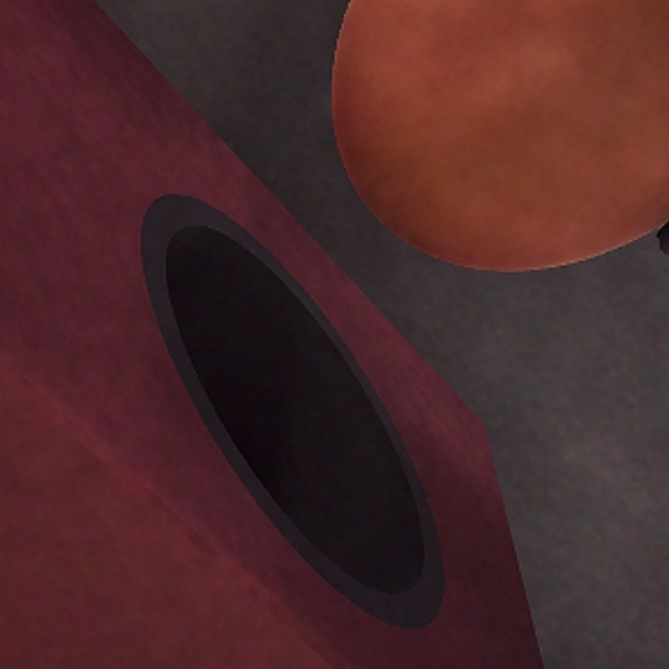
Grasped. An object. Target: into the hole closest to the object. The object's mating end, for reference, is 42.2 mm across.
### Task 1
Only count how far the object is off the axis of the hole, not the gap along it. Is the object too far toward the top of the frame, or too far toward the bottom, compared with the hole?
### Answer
Too far toward the top
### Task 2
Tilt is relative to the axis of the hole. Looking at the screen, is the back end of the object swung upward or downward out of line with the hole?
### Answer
upward
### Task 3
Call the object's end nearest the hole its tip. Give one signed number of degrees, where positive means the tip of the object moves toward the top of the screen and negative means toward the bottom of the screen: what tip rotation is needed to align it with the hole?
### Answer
10
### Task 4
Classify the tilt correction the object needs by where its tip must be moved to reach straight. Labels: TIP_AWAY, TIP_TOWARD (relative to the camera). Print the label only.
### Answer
TIP_AWAY
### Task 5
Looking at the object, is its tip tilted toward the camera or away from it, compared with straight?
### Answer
toward
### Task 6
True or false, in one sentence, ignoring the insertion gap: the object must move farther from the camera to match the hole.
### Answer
False, it must not move farther from the camera.
